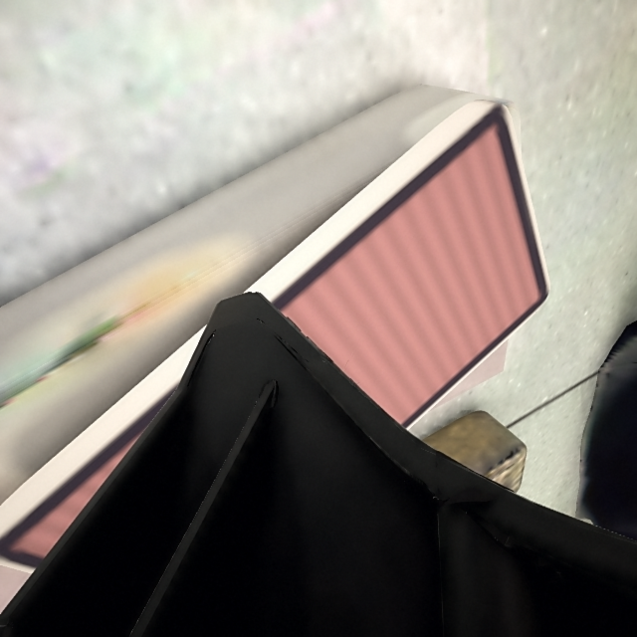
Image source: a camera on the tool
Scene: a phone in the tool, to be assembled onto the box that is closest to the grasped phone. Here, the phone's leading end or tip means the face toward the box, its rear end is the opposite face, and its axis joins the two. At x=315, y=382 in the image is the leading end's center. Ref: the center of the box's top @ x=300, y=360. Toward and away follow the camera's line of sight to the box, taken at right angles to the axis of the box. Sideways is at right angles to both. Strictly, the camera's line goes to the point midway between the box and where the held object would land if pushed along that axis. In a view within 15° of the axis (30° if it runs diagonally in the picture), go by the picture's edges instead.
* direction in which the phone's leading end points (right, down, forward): [-0.47, -0.47, 0.75]
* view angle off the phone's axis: 47 deg
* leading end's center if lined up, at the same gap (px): x=312, y=374
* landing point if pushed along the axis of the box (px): x=303, y=368
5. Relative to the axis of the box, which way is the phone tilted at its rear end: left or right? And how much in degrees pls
0 deg
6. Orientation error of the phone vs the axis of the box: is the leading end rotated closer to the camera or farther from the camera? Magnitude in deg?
1 deg farther
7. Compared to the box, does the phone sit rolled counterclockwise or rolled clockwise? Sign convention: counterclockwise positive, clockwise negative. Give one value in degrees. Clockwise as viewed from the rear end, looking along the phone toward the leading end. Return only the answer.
+12
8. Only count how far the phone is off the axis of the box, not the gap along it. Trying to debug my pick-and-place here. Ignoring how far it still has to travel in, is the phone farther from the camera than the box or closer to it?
Farther
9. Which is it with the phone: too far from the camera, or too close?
Too far from the camera, 3.5 mm.
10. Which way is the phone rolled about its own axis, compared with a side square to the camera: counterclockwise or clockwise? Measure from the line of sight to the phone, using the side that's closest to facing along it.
counterclockwise
